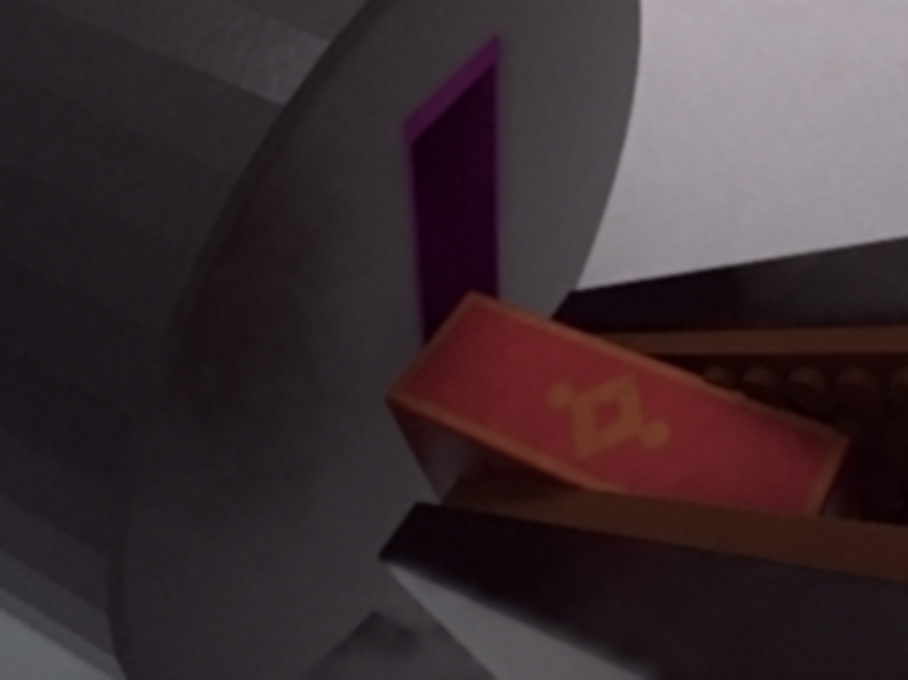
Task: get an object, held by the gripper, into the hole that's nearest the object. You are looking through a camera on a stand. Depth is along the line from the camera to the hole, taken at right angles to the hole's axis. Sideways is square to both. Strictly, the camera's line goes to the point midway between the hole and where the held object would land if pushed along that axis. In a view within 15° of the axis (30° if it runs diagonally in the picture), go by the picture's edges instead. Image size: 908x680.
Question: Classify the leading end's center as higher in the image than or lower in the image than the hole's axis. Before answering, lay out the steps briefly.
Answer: Leading end at (499, 494), hole at (461, 276)
Gap along the axis ≈ 12.4 mm
Pushed straight in, it lands at (379, 433)
Its miss has a component of 176.7 px down in the image
Scale that way ≈ 11.73 px/mm
Offset = 176.7 / 11.73 = 15.1 mm
Final answer: lower
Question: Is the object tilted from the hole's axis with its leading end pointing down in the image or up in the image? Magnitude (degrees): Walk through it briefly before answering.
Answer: Leading end at (499, 494)
10 mm back along its center line: (595, 540)
If it were straight, that would be at (602, 546)
The difference has a component of 4.8 px up in the image
At about 13.39 px/mm, that's 4.8 / 13.39 = 0.4 mm
Its tail end leans asin(0.4 / 10) = 2° that way, so its leading end points down in the image
Final answer: down, 2°
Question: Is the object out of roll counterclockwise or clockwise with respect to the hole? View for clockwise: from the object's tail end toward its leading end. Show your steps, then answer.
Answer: Across its leading end, its midline runs from (462, 549) to (533, 443)
Matched to the hole, that would run from (460, 546) to (535, 446)
So it's rolled about 6° counterclockwise
Final answer: counterclockwise
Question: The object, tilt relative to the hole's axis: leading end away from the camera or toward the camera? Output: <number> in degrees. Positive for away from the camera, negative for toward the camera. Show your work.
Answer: If it were straight, the object would be seen about 75° from end-on
It's seen about 61° from end-on
Its tail end leans 75 - 61 = 14° toward the camera, so its leading end points away from the camera
Final answer: 14
